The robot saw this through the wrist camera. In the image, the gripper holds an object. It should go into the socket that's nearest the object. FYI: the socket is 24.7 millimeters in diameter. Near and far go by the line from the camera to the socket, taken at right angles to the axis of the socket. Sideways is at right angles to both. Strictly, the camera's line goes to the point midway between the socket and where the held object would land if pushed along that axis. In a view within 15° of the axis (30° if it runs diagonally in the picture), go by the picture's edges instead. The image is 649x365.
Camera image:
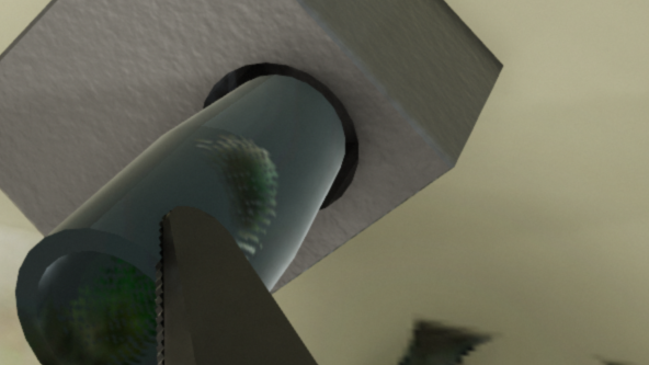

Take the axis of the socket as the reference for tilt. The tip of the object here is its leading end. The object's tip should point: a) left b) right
a

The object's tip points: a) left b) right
b

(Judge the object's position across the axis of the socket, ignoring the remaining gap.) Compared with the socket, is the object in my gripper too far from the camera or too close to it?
It's too close to the camera.
